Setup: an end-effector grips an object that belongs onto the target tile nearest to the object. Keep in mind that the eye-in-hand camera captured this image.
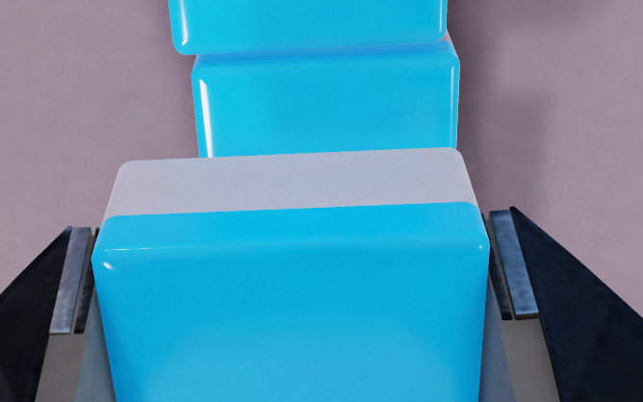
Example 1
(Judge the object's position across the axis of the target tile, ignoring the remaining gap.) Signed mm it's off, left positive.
6 mm
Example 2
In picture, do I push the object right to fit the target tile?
Yes
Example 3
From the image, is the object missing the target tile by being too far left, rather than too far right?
Yes
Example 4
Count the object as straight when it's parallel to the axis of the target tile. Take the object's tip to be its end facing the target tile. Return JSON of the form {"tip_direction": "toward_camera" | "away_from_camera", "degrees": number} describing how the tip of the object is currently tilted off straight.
{"tip_direction": "toward_camera", "degrees": 1.9}
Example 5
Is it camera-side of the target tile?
Yes.
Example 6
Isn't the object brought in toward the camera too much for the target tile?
Yes
